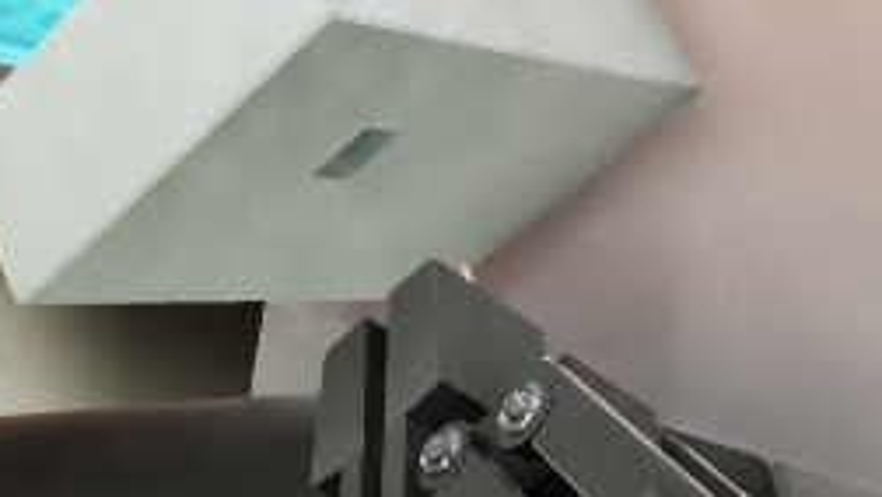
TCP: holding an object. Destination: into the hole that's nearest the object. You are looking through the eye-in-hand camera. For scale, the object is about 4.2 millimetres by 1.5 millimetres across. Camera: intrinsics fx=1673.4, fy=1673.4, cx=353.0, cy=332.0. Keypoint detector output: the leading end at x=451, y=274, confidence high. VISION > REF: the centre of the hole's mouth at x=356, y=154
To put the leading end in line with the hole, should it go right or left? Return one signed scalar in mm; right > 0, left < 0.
-3.3
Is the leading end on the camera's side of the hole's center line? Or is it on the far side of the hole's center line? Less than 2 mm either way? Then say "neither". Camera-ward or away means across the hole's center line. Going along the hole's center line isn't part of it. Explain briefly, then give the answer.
Leading end at x=451, y=274, hole at x=356, y=154
Gap along the axis ≈ 15.2 mm
Pushed straight in, it lands at x=393, y=160
Its miss has a component of 22.7 px away from the camera
Scale that way ≈ 3.46 px/mm
Offset = 22.7 / 3.46 = 6.6 mm
Answer: Far side
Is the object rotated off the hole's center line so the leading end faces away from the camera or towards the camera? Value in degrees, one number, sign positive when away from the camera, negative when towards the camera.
20
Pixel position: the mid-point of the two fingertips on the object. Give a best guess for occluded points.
x=435, y=321
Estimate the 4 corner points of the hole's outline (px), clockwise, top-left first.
x=310, y=176, x=366, y=127, x=403, y=132, x=346, y=179
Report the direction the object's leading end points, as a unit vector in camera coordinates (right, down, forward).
[-0.17, -0.79, 0.59]
